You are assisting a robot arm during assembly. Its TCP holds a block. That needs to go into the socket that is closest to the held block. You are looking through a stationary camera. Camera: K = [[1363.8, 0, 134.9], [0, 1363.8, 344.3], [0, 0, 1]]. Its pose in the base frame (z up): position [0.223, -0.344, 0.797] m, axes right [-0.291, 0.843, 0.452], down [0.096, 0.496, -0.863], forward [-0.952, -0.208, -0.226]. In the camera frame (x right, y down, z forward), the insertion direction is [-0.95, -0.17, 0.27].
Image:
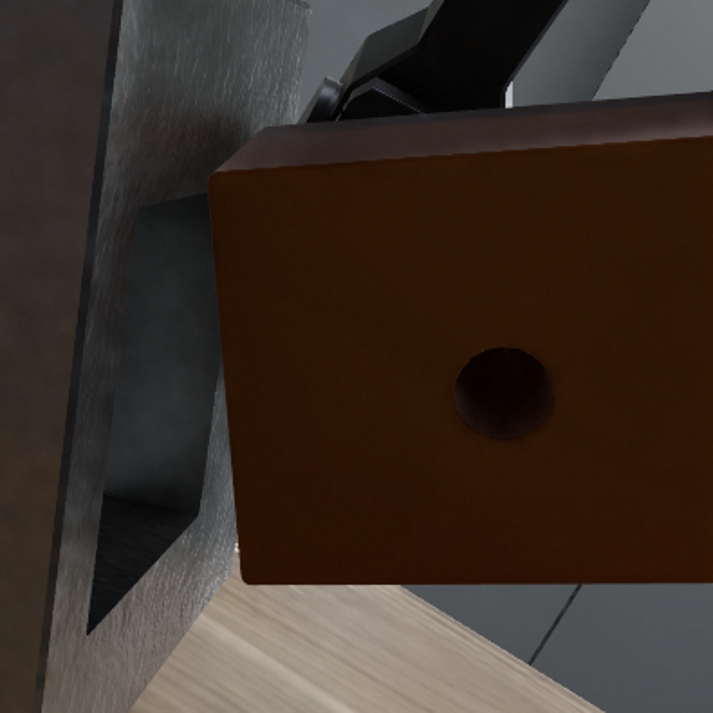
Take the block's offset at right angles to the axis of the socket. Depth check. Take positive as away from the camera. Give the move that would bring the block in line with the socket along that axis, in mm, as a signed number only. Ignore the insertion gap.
-2.5
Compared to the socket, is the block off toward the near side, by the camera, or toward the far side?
Toward the far side, 2.5 mm.
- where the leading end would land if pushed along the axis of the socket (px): [190, 323]
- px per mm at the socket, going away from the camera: 2.3
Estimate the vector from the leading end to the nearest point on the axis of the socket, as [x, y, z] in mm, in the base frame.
[3.5, 2.2, -6.0]
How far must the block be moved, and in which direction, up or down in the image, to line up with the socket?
6.9 mm down
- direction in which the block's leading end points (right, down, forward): [-0.97, 0.04, 0.22]
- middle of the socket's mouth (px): [173, 386]
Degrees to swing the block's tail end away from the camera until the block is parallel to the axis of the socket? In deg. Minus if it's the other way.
-3
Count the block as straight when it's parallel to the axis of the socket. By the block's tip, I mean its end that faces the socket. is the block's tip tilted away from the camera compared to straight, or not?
no
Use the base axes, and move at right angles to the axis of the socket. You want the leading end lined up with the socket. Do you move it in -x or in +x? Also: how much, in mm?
3.5 mm +x
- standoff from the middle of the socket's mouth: 6.6 mm
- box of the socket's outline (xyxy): [85, 184, 244, 638]
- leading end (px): [250, 334]
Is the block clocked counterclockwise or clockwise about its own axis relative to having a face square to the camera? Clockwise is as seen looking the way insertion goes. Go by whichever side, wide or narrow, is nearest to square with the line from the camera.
counterclockwise
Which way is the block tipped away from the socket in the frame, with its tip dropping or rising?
dropping
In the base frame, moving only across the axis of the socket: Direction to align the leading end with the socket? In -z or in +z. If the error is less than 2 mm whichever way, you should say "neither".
-z
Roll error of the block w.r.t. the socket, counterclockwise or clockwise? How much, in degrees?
5° counterclockwise
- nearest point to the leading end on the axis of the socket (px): [234, 398]
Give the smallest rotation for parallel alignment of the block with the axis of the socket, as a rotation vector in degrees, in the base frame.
[-12, 1, -4]
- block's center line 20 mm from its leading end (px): [446, 325]
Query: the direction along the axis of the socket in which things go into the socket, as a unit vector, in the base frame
[0.00, -0.94, -0.34]
